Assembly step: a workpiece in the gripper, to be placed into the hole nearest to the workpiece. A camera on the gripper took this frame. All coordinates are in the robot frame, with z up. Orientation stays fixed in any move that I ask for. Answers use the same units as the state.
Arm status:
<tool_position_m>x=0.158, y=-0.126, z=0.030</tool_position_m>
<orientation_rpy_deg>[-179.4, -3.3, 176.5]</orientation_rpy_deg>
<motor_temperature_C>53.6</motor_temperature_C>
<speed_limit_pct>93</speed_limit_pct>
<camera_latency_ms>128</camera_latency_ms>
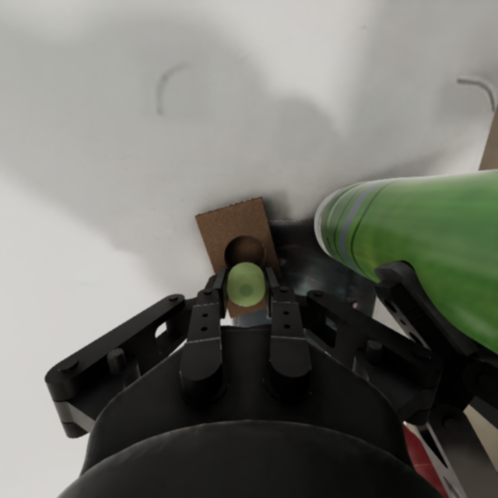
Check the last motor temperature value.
53.6 C
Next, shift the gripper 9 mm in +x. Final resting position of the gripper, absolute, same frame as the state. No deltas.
x=0.167, y=-0.126, z=0.030
